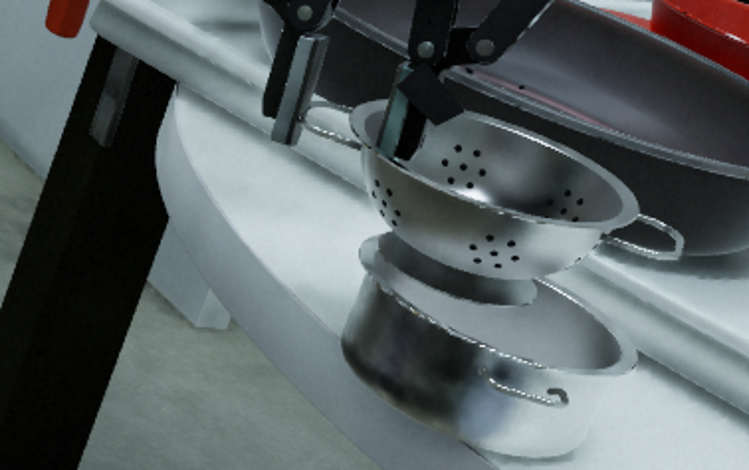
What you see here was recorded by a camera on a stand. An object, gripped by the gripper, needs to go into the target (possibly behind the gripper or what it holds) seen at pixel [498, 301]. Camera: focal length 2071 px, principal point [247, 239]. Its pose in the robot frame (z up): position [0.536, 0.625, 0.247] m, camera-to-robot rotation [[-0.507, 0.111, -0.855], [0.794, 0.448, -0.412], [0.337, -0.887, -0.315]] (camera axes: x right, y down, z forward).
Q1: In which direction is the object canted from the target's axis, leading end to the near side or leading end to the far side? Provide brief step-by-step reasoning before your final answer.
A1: If it were straight, the object would be seen about 73° from end-on
It's seen about 71° from end-on
Its upper end leans 73 - 71 = 2° to the near side, so its leading end points to the far side
Answer: far side
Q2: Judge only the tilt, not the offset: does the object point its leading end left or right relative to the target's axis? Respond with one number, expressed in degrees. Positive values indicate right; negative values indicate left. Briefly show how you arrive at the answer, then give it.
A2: Leading end at [456, 269]
30 mm back along its center line: [484, 188]
If it were straight, that would be at [489, 189]
The difference has a component of 4.7 px left
At about 3.02 px/mm, that's 4.7 / 3.02 = 1.6 mm
Its upper end leans asin(1.6 / 30) = 3° that way, so its leading end points right
Answer: 3
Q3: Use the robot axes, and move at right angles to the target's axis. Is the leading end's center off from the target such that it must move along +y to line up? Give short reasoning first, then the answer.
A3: Move right ≈ 17.2 mm, along [-0.33, 0.95, 0.00]
Move to the far side ≈ 0.4 mm, along [-0.95, -0.33, 0.00]
y: 17.2 × 0.95 + 0.4 × -0.33 = 16.2 mm
Answer: yes
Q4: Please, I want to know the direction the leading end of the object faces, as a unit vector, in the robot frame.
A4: [-0.05, 0.04, -1.00]
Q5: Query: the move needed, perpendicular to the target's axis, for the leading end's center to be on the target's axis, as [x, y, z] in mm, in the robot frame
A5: [-6.0, 16.1, 0.0]
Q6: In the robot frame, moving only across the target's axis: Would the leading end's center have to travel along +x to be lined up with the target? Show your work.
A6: Move right ≈ 17.2 mm, along [-0.33, 0.95, 0.00]
Move to the far side ≈ 0.4 mm, along [-0.95, -0.33, 0.00]
x: 17.2 × -0.33 + 0.4 × -0.95 = -6.1 mm
Answer: no
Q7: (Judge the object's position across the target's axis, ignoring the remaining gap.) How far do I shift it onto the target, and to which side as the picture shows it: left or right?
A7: 17.2 mm to the right
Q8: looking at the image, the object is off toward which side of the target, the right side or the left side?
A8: the left side
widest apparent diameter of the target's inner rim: 270 px
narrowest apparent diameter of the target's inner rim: 80 px
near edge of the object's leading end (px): [444, 295]
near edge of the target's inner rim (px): [483, 341]
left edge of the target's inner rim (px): [374, 248]
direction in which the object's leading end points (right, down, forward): [-0.28, 0.90, 0.35]
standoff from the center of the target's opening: 4.8 mm
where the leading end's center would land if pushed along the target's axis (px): [451, 281]
